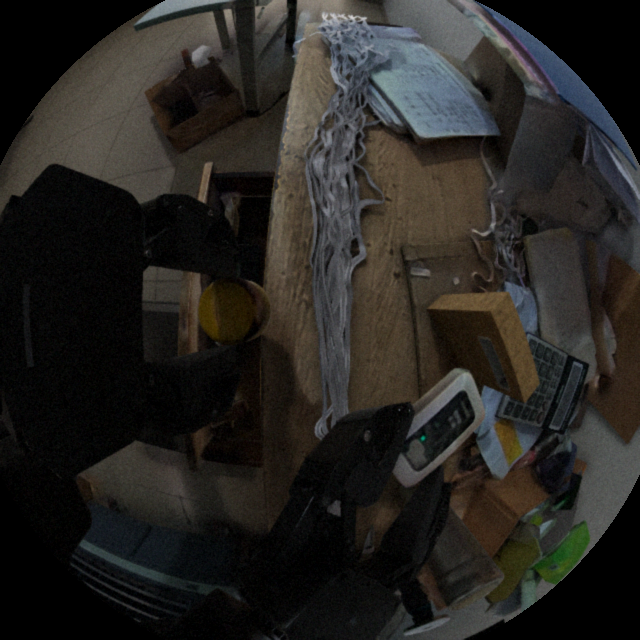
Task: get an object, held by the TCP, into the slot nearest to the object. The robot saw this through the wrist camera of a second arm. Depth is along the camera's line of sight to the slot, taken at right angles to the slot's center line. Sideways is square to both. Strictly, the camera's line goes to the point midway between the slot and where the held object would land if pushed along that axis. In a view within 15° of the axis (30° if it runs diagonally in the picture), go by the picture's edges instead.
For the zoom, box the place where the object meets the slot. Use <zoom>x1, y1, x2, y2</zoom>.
<zoom>350, 290, 580, 520</zoom>
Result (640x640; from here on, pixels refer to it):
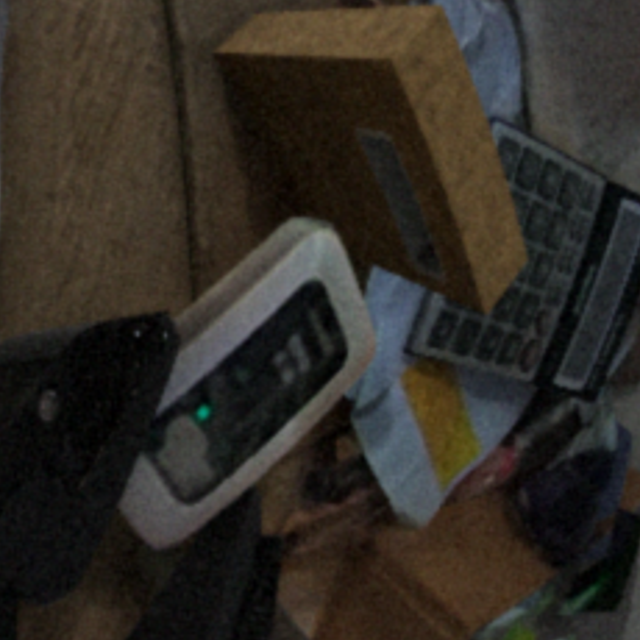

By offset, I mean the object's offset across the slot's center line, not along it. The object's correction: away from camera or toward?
Away from the camera.

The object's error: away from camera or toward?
Toward the camera.

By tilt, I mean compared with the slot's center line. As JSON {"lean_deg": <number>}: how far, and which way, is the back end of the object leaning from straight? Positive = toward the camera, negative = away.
{"lean_deg": 8}

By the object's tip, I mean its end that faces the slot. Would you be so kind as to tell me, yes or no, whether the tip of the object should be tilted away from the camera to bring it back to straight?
No
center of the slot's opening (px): (404, 208)
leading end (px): (346, 280)
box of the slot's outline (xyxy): [357, 134, 445, 277]
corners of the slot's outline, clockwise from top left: (357, 134), (391, 140), (445, 277), (414, 265)
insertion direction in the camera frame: [0.79, -0.61, 0.04]
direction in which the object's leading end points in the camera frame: [0.83, -0.54, 0.16]
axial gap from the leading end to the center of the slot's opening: 34.6 mm
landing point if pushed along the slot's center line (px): (412, 207)
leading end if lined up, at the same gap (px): (339, 279)
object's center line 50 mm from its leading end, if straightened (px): (230, 389)
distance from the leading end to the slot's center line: 5.1 mm
